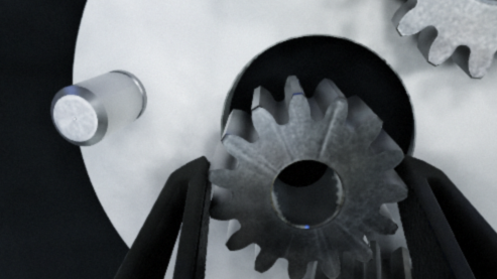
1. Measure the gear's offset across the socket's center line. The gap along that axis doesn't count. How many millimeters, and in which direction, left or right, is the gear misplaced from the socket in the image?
1.5 mm, left

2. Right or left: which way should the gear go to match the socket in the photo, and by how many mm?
Right, 1.5 mm

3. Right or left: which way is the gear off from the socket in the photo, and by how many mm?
Left, 1.5 mm

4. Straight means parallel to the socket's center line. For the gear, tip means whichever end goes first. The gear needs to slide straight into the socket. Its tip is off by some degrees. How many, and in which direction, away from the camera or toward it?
5 degrees, away from the camera.

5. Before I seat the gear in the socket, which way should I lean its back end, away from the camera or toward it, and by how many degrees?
Away from the camera, by 5 degrees.

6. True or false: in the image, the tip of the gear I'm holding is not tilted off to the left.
False

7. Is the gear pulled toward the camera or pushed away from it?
pushed

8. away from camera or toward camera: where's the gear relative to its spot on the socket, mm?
away from camera, 5.6 mm
